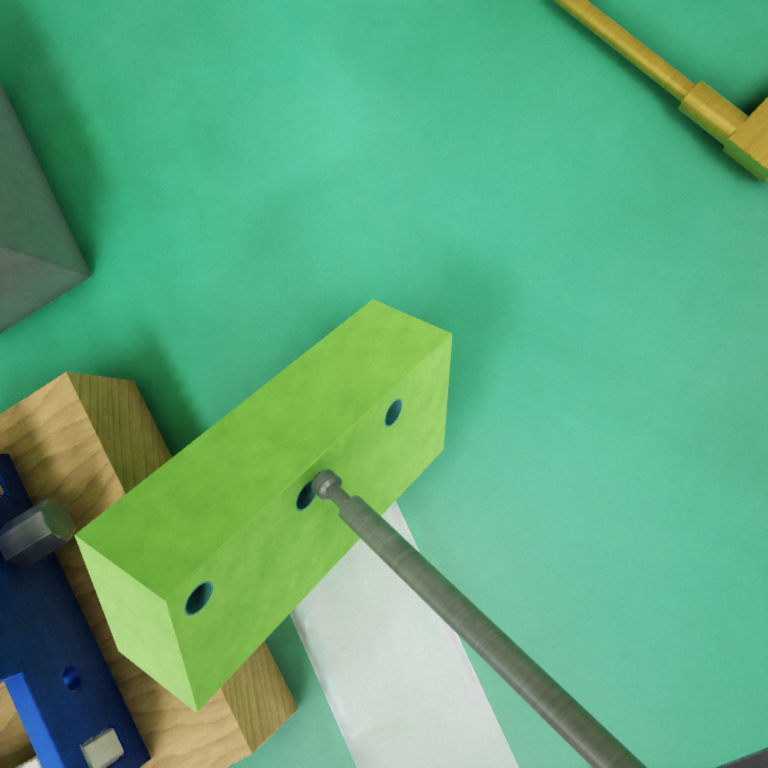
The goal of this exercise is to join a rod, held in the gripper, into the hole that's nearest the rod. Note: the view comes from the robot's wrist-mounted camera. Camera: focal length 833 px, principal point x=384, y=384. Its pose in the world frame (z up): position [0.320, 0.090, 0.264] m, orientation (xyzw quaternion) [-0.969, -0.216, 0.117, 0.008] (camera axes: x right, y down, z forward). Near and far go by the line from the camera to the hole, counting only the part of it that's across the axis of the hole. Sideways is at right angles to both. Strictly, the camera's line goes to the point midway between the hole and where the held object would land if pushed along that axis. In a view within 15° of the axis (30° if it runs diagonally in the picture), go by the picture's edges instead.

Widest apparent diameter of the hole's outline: 31 px
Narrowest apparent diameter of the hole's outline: 14 px
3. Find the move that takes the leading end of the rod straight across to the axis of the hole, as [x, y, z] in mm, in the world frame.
[0.3, -4.9, -1.4]
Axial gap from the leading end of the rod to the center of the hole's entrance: 2.0 mm
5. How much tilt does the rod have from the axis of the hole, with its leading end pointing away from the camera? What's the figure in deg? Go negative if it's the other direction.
8
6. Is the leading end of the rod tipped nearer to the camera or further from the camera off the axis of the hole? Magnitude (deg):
Further, 8°
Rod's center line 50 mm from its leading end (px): x=488, y=640
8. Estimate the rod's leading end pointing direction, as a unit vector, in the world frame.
[-0.91, 0.17, -0.38]
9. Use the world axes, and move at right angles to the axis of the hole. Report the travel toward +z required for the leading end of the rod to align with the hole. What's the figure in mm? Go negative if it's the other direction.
-1.4
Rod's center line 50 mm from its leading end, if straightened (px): x=529, y=597
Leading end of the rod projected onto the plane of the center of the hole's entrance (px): x=313, y=474
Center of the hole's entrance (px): x=306, y=495
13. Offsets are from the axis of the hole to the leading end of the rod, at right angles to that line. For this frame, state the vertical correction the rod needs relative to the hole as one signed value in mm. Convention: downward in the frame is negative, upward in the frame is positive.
-4.5 mm
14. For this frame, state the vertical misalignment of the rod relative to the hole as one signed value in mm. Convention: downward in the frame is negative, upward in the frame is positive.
+4.5 mm
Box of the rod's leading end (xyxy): [308, 466, 331, 490]
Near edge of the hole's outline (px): x=300, y=492
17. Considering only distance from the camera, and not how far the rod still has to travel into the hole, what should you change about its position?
Move it farther from the camera
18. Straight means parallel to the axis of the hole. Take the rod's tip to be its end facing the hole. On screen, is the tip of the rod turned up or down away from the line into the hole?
up
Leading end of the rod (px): x=320, y=478
